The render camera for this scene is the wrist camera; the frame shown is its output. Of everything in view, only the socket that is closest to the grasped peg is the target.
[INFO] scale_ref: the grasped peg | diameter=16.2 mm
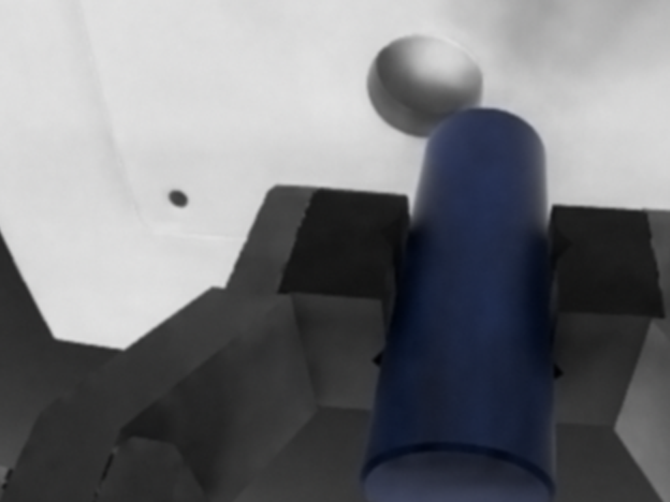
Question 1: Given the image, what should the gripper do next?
Shift the grasped peg 9.7 mm to the left and 2.1 mm nearer to the camera. Then slide it straight in.
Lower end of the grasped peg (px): (485, 158)
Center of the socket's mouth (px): (425, 88)
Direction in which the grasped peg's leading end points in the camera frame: [0.05, -0.62, 0.78]
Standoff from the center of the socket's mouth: 12.8 mm
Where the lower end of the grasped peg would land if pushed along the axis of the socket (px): (488, 110)
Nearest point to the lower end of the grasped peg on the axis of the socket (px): (414, 134)
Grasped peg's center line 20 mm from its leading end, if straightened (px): (478, 261)
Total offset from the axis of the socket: 9.9 mm
